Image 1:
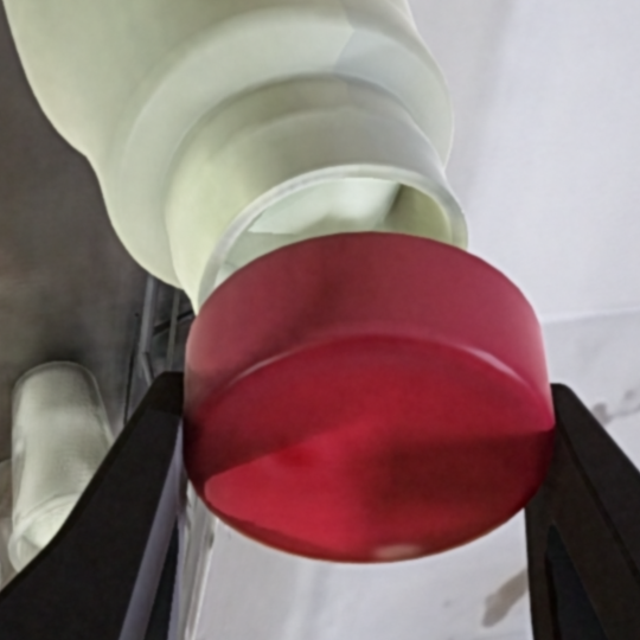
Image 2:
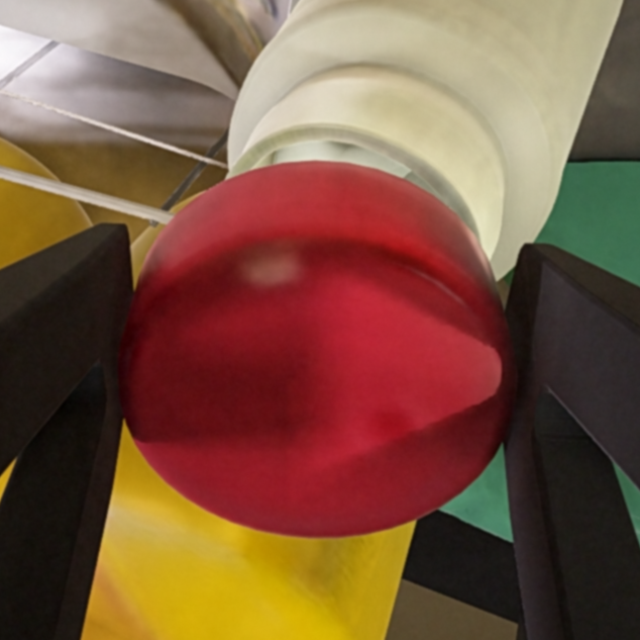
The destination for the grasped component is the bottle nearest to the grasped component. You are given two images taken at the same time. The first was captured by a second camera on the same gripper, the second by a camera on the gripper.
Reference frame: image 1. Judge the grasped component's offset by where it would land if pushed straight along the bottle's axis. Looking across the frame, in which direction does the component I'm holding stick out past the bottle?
To the left.
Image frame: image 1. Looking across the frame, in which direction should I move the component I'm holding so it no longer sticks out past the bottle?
To the right.
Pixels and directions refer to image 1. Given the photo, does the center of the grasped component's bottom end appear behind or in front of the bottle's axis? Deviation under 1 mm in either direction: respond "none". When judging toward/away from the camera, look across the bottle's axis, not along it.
none
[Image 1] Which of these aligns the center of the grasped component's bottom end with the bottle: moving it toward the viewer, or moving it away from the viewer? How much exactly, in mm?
Away, 0.5 mm
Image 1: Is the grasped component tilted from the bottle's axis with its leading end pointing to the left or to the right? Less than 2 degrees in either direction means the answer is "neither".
Right
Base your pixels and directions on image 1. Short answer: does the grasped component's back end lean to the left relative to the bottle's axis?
Yes
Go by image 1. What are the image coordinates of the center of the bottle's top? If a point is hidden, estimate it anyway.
(336, 278)
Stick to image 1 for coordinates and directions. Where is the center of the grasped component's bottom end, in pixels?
(365, 360)
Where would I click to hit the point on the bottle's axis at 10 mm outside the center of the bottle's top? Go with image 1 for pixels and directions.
(362, 338)
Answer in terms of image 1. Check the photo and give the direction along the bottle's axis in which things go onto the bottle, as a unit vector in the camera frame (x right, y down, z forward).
[-0.30, -0.61, 0.73]
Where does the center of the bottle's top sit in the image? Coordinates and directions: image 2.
(338, 254)
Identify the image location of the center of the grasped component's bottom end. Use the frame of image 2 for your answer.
(312, 323)
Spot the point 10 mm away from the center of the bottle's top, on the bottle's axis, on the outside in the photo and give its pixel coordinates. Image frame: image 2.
(314, 302)
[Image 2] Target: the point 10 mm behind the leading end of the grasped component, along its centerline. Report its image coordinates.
(312, 383)
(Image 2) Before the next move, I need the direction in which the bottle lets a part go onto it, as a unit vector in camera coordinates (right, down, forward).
[0.37, -0.56, 0.74]
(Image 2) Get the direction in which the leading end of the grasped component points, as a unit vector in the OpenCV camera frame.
[0.10, -0.55, 0.83]
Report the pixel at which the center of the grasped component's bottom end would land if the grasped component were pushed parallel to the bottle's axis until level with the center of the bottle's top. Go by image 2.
(345, 257)
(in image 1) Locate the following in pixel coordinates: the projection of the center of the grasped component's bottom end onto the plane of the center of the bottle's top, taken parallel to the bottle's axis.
(329, 278)
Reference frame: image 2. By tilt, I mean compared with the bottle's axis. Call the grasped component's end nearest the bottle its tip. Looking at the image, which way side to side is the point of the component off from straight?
Left
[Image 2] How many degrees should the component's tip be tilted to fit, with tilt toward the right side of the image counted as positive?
14°
